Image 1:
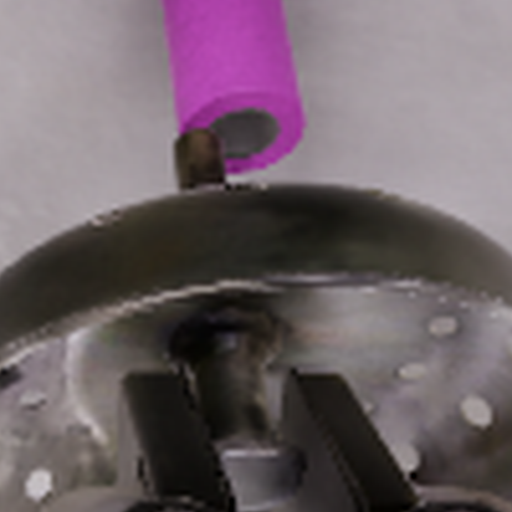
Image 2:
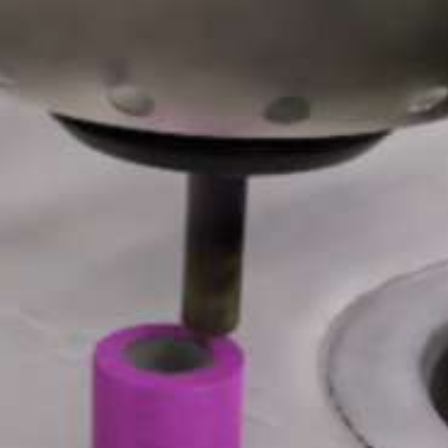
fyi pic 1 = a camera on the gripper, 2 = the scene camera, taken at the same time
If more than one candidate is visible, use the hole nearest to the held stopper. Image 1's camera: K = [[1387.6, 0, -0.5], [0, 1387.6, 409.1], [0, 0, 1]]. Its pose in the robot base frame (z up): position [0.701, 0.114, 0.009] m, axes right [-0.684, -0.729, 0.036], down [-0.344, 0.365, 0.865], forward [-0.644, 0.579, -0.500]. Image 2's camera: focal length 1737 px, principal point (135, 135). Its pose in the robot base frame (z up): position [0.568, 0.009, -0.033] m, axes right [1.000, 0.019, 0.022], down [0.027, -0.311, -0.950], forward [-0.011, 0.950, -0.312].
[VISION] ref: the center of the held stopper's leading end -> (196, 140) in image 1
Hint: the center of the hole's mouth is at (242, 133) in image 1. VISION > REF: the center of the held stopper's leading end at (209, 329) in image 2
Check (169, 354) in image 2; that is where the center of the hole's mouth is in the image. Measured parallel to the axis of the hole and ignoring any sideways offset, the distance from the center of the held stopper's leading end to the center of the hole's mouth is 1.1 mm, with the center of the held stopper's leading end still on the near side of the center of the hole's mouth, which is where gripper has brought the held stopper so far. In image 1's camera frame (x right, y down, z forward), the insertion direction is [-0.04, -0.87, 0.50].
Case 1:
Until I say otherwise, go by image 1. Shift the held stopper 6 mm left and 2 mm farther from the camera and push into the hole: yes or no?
No. That move goes the wrong way. Shift the held stopper 6 mm right and 2 mm farther from the camera. Then push it straight in.
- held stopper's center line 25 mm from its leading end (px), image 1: (216, 291)
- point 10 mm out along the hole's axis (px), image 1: (251, 192)
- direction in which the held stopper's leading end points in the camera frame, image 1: [-0.03, -0.86, 0.51]
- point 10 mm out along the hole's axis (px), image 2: (171, 271)
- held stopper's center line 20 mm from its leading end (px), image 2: (218, 163)
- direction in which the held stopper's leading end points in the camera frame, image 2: [-0.03, 0.95, 0.32]
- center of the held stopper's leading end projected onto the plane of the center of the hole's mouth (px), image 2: (209, 338)
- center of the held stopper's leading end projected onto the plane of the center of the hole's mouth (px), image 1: (195, 134)
